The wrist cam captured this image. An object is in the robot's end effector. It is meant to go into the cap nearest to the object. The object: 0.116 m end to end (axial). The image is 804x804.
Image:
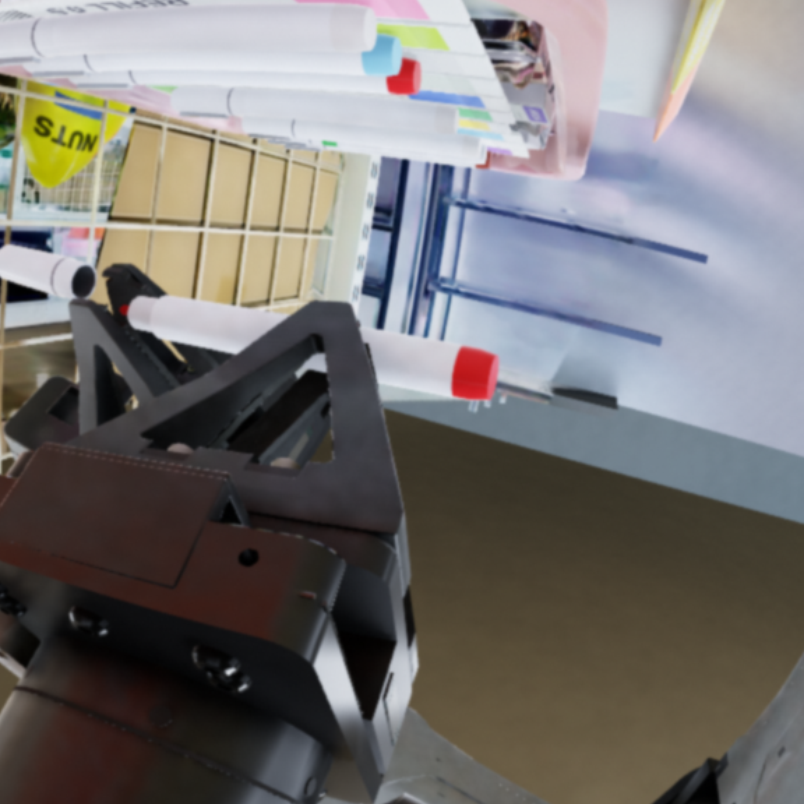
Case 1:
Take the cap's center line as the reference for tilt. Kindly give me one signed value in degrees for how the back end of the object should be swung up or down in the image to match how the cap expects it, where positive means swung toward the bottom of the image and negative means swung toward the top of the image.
+5°
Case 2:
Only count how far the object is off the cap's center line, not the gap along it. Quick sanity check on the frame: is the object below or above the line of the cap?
Below
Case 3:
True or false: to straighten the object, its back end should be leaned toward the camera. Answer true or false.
false
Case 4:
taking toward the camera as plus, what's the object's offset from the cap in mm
+2 mm
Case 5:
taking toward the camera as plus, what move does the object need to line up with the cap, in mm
-2 mm
